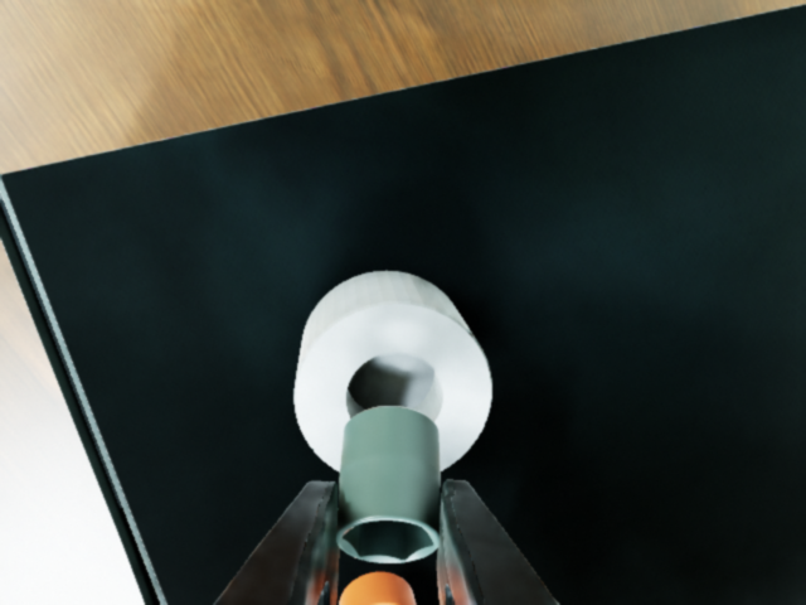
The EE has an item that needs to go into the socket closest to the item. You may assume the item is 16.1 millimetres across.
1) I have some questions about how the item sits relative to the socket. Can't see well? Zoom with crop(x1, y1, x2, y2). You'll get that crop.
crop(210, 290, 490, 570)
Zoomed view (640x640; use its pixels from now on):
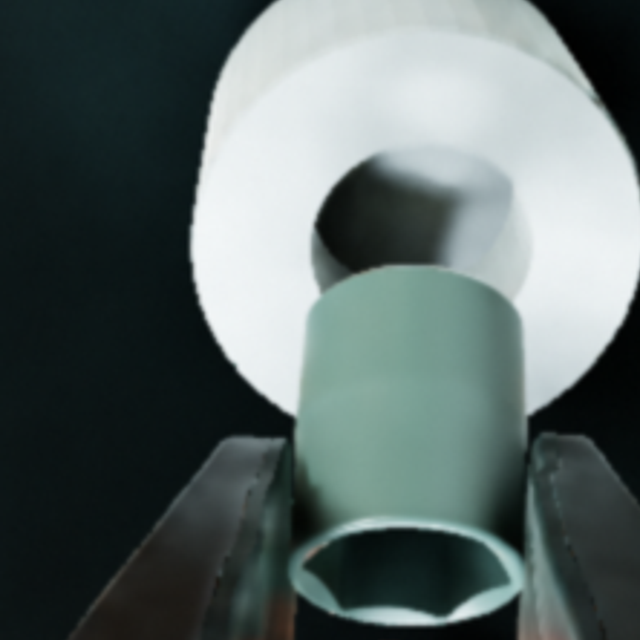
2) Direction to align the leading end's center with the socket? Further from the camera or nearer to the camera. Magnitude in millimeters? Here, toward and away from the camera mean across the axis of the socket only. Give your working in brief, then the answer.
Leading end at [414, 324], socket at [422, 247]
Gap along the axis ≈ 11.6 mm
Pushed straight in, it lands at [402, 257]
Its miss has a component of 4.9 px further from the camera
Scale that way ≈ 11.2 px/mm
Offset = 4.9 / 11.2 = 0.4 mm
Answer: Nearer, 0.4 mm
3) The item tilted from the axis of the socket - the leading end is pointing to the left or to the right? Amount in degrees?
Right, 11°
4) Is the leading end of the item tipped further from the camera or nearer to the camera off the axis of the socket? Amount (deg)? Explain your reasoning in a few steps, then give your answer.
Leading end at [414, 324]
10 mm back along its center line: [410, 448]
If it were straight, that would be at [427, 394]
The difference has a component of 60.7 px further from the camera
At about 12.94 px/mm, that's 60.7 / 12.94 = 4.7 mm
Its rear end leans asin(4.7 / 10) = 28° that way, so its leading end points nearer to the camera
Answer: Nearer, 28°
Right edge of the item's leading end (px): [523, 319]
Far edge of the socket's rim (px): [442, 346]
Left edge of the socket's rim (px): [312, 270]
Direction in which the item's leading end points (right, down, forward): [0.01, -0.71, 0.70]
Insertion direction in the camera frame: [-0.10, -0.27, 0.96]
